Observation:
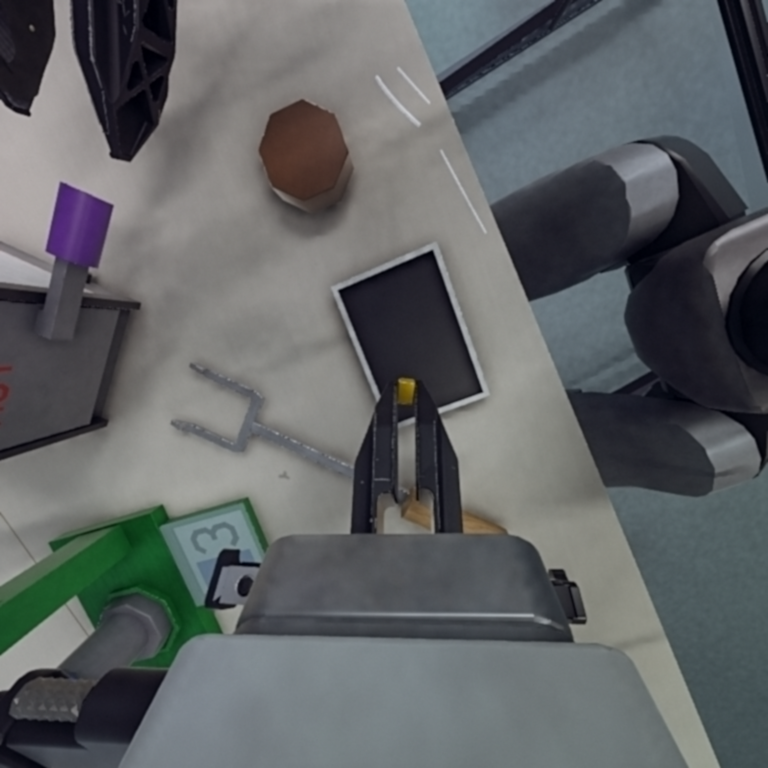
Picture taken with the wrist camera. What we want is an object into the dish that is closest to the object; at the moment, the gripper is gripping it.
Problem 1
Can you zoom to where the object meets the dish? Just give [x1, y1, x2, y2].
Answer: [260, 140, 640, 520]
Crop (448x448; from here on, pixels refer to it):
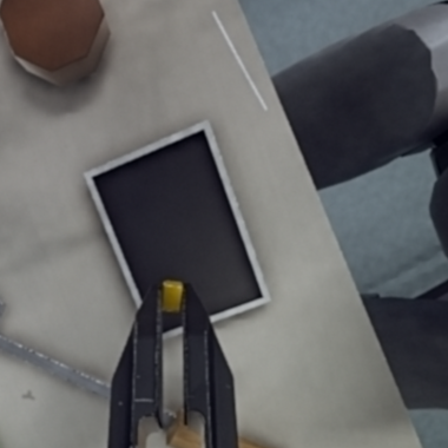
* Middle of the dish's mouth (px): [178, 238]
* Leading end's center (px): [172, 294]
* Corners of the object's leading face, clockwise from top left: [164, 280], [183, 282], [180, 308], [161, 305]
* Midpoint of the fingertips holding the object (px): [171, 287]
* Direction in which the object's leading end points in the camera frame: [0.08, -0.19, 0.98]
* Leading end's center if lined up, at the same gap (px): [180, 240]
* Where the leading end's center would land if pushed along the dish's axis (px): [171, 282]
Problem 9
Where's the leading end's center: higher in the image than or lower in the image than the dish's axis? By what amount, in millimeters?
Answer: 22.0 mm lower
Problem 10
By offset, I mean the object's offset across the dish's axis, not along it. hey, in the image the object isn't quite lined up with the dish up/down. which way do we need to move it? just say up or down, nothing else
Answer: up
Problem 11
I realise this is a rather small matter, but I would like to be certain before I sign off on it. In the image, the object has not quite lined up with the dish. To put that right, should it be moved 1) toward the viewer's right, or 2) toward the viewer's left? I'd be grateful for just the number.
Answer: 1
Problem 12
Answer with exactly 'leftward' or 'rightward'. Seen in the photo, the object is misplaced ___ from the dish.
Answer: leftward
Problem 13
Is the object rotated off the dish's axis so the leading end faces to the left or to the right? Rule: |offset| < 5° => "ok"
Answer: ok
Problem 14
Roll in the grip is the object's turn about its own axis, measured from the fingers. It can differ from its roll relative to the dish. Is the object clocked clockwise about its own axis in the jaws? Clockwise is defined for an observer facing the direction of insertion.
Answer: Yes
